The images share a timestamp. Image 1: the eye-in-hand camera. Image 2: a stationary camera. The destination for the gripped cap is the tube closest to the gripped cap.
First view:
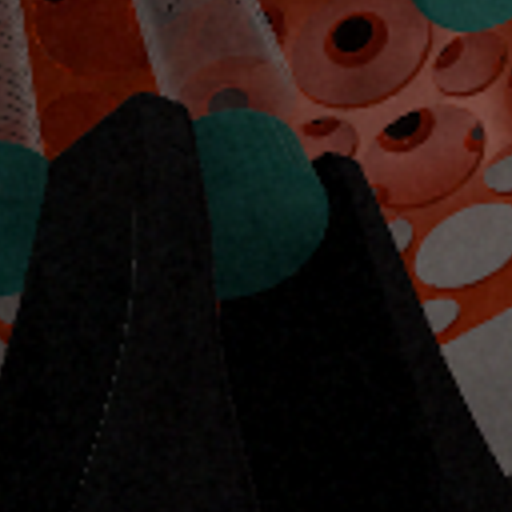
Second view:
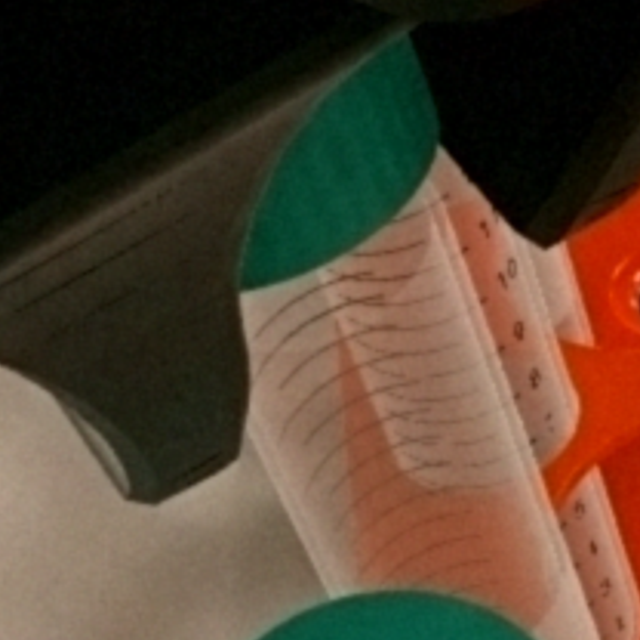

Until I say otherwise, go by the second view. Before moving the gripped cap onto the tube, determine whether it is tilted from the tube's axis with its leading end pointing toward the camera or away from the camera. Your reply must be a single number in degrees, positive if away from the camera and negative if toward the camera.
-4.6

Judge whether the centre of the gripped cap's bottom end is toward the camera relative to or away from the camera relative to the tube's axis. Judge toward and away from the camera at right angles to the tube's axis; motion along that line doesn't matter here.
toward

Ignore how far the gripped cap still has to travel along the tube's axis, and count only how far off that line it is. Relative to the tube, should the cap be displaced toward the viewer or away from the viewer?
Away from the viewer

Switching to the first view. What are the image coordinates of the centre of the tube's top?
(232, 104)

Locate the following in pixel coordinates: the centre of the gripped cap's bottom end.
(220, 180)

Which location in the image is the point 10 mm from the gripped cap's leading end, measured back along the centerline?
(247, 234)

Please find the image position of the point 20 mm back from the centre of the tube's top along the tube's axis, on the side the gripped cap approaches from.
(273, 209)

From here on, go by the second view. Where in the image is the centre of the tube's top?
(309, 248)

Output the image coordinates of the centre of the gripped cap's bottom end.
(254, 173)

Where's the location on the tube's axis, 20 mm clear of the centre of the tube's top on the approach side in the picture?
(210, 14)

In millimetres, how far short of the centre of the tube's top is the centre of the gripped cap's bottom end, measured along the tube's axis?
11.6 mm

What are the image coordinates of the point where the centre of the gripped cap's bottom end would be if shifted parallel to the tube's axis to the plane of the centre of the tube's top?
(310, 303)

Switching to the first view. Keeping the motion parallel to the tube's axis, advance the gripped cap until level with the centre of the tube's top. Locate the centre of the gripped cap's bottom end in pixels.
(200, 121)
